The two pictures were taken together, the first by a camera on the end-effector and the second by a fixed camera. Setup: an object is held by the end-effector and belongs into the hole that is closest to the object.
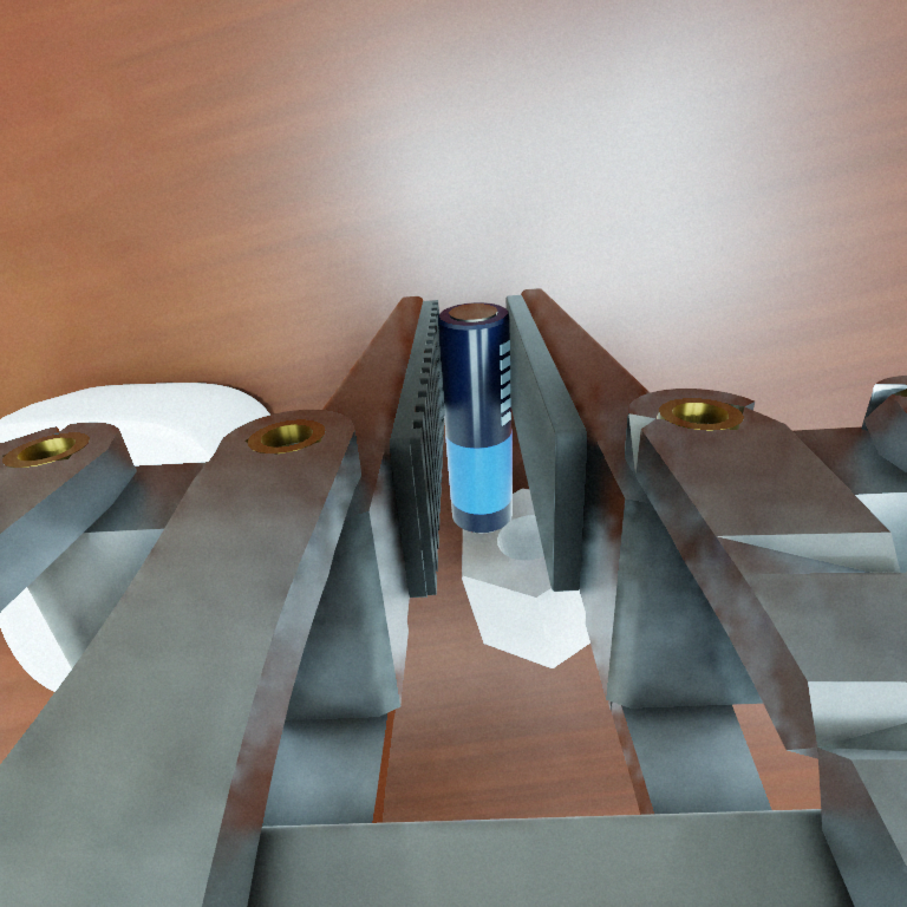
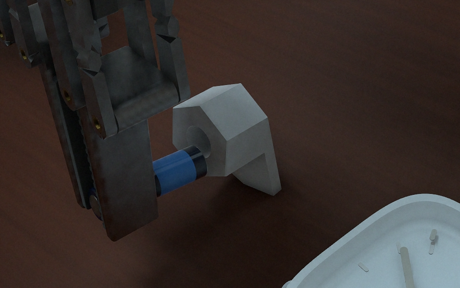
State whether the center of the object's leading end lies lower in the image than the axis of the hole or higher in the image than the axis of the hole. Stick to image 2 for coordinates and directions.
Lower

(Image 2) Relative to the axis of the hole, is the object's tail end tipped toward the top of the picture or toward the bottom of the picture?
Up

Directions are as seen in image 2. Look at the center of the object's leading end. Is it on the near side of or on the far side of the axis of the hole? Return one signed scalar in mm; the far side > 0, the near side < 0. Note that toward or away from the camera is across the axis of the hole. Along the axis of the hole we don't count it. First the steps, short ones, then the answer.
Image 2: leading end at (201, 159), hole at (198, 142)
Image 1: leading end at (482, 519), hole at (528, 536)
Let g be the gap along the axis, d the offset away from image 2's camera, and s the offset downward in image 2
s ≈ 6.9 mm
In image 2 it looks 2.5 mm out along the axis: 0.82 g + 0.58 d - 0.01 s = 2.5
In image 1 it looks -9.7 mm across the axis (right is positive): 0.72 d - 0.69 s = -9.7
Solving: g = 8.0 mm, d = -6.9 mm
Final answer: -6.9

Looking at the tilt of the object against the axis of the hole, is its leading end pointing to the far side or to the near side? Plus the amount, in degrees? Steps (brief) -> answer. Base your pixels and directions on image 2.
If it were straight, the object would be seen about 55° from end-on
It's seen about 63° from end-on
Its tail end leans 63 - 55 = 8° to the far side, so its leading end points to the near side
Final answer: Near side, 8°

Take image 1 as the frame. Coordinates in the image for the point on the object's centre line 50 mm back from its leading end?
(473, 312)

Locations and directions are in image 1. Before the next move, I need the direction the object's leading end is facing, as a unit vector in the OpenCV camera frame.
[0.06, 0.84, 0.54]

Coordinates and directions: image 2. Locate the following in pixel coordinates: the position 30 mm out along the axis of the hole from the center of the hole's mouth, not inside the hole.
(146, 171)

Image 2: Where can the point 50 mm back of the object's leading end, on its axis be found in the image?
(95, 205)

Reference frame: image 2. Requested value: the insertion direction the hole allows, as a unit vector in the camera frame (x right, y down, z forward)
[0.69, -0.40, 0.60]

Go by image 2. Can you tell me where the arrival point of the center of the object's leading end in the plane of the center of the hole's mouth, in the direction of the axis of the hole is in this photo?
(214, 151)

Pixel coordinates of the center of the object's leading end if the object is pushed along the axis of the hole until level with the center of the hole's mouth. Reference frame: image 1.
(489, 543)

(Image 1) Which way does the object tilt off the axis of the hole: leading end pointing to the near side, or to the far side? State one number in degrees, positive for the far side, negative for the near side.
-1
